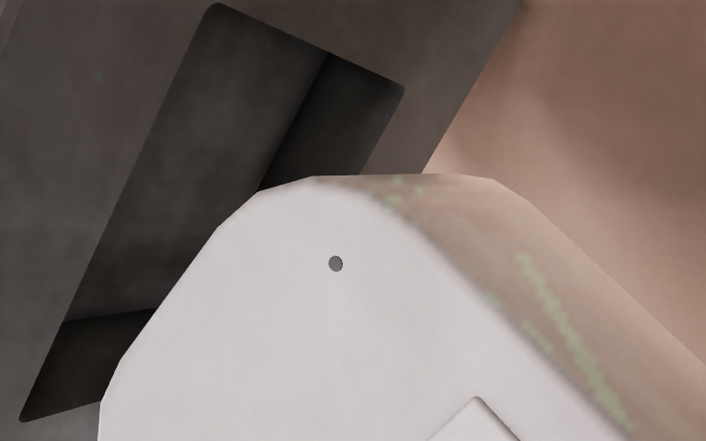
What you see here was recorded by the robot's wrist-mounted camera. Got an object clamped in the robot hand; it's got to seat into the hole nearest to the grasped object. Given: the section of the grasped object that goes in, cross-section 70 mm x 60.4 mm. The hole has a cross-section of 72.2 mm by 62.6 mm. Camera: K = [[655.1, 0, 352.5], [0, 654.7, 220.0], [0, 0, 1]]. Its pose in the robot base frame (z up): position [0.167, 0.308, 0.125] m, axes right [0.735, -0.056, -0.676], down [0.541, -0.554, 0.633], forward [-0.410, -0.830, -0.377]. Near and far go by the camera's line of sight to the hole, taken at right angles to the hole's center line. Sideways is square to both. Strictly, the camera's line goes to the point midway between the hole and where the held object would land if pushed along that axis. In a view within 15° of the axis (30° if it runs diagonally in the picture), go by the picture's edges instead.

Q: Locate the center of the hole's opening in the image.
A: [241, 231]
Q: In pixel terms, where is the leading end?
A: [277, 268]
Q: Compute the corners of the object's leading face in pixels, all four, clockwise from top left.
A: [241, 185], [413, 179], [297, 314], [91, 392]
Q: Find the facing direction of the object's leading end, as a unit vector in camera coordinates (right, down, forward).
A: [-0.66, -0.69, 0.28]
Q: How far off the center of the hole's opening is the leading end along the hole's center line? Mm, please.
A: 9.3 mm
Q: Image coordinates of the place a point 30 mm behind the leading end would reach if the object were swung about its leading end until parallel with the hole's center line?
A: [403, 374]
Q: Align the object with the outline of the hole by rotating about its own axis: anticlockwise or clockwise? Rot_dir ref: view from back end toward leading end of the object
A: Clockwise
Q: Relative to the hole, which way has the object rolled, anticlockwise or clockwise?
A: Anticlockwise
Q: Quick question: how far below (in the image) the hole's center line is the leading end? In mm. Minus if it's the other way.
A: 1.0
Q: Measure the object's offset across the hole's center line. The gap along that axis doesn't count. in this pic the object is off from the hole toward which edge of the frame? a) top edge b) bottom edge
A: b
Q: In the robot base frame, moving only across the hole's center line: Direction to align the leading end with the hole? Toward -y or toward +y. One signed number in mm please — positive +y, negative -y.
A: 2.9
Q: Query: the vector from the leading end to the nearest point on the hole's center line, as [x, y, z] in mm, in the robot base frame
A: [0.0, 2.9, -0.2]
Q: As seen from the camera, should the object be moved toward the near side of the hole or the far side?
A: near
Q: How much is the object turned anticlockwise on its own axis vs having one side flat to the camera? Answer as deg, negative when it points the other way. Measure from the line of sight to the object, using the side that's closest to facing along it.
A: 30
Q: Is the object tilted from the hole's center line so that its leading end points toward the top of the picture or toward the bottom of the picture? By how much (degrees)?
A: Up, 8 degrees
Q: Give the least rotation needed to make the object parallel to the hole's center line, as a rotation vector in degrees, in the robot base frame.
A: [0, 6, 10]
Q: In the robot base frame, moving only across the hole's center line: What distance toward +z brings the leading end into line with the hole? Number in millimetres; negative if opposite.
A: -0.2
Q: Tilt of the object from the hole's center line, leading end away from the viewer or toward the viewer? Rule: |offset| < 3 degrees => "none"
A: Toward
